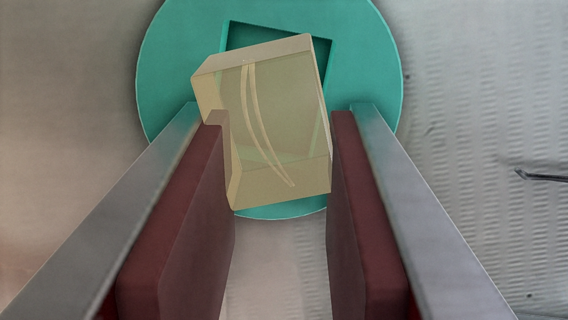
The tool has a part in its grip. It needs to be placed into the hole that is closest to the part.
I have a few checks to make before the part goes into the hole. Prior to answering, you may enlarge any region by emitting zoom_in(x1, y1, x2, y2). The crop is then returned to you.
zoom_in(130, 0, 430, 300)
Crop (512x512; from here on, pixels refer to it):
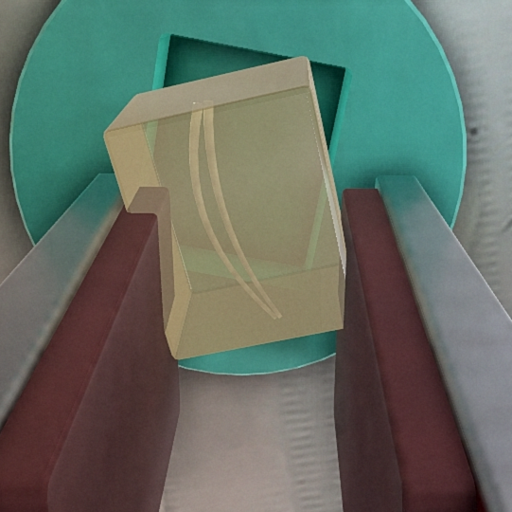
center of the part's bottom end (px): (245, 181)
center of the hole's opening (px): (236, 168)
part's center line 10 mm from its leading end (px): (239, 217)
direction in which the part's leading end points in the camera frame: [0.03, -0.40, 0.91]
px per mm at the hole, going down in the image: 10.0
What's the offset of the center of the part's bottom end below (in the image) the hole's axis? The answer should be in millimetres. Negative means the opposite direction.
0.6
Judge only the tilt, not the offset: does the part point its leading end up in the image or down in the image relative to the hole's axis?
up
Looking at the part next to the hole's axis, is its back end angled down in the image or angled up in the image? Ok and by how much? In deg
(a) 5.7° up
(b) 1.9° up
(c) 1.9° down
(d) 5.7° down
d
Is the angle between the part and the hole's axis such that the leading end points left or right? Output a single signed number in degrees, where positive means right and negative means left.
0.7
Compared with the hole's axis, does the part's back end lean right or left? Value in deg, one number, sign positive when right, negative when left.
-0.7
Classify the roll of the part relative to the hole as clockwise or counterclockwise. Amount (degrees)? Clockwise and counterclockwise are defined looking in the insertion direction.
23.4° counterclockwise
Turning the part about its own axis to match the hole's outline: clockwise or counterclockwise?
clockwise
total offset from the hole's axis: 1.2 mm
